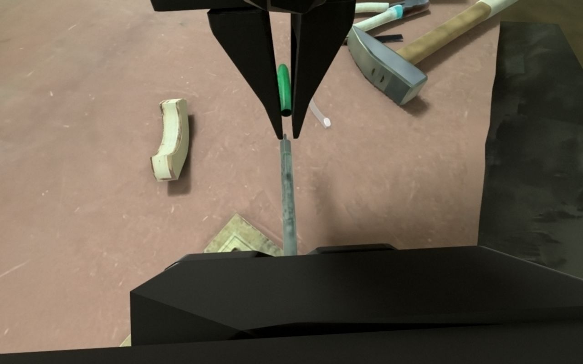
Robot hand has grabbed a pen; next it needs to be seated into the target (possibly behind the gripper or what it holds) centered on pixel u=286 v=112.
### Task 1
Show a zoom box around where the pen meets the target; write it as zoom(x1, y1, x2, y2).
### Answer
zoom(250, 90, 350, 190)
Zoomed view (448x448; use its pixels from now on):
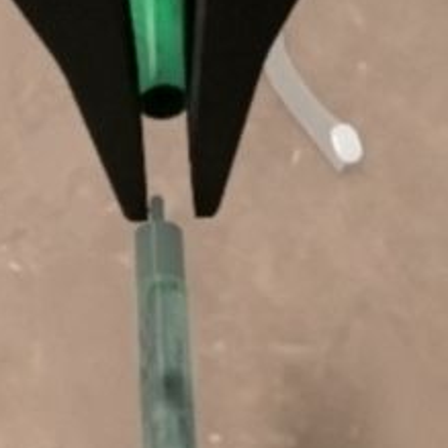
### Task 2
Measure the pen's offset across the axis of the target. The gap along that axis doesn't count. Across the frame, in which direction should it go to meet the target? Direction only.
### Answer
right
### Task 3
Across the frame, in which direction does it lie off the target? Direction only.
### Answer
left
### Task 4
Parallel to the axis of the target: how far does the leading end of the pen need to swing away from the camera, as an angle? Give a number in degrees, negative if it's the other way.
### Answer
-3
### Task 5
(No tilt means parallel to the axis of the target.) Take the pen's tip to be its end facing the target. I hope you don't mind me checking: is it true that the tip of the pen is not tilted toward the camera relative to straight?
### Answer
Yes
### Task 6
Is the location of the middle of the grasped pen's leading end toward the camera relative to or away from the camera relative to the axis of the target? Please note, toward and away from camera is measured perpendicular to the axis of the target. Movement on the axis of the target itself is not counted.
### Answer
Toward
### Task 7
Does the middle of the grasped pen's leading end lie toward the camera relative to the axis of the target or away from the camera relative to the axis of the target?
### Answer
Toward
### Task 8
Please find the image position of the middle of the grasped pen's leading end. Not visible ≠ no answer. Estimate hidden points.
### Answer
[156, 196]
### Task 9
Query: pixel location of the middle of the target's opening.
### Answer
[162, 102]
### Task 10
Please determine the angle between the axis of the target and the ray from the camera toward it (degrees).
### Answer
50 degrees
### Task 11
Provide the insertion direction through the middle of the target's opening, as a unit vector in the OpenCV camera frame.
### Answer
[-0.07, -0.92, 0.38]
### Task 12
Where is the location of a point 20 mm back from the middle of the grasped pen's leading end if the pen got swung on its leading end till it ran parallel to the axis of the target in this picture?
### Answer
[165, 312]
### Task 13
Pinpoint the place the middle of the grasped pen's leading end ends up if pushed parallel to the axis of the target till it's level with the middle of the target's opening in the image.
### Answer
[149, 100]
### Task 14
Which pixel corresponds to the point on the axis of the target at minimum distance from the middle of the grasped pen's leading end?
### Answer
[170, 198]
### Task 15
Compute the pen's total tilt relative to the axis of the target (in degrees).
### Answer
3 degrees
